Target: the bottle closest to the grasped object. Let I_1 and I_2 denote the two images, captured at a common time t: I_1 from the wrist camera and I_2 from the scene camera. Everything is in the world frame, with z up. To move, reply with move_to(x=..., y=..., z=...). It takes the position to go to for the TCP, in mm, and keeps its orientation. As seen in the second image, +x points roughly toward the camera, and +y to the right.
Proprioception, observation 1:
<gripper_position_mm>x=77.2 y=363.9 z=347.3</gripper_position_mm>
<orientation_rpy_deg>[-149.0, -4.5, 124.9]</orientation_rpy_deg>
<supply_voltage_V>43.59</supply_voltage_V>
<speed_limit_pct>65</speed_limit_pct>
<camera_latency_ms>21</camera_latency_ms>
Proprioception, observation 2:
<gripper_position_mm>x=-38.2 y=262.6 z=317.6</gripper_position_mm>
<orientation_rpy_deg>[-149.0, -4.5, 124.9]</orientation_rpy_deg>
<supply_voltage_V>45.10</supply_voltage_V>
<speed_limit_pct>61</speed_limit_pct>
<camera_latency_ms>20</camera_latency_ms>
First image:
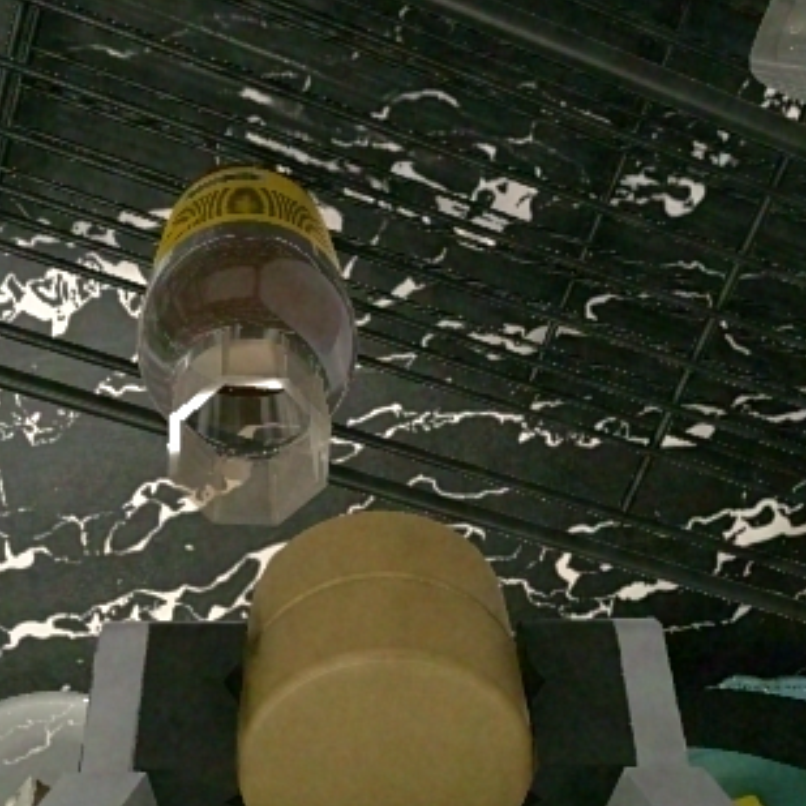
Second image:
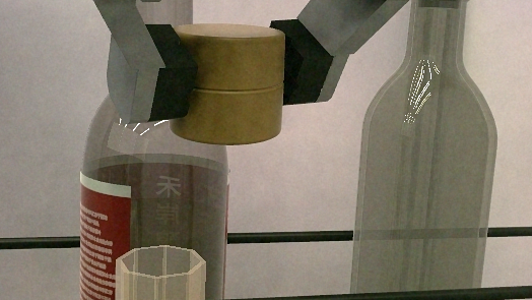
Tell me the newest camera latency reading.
20 ms

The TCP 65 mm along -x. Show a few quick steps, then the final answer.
Now at x=-38.2 y=262.6 z=317.6
Move by x=-65.0 y=0.0 z=0.0
x: -38.2 - 65.0 = -103.2
y: 262.6 + 0.0 = 262.6
z: 317.6 + 0.0 = 317.6
=> move_to(x=-103.2, y=262.6, z=317.6)
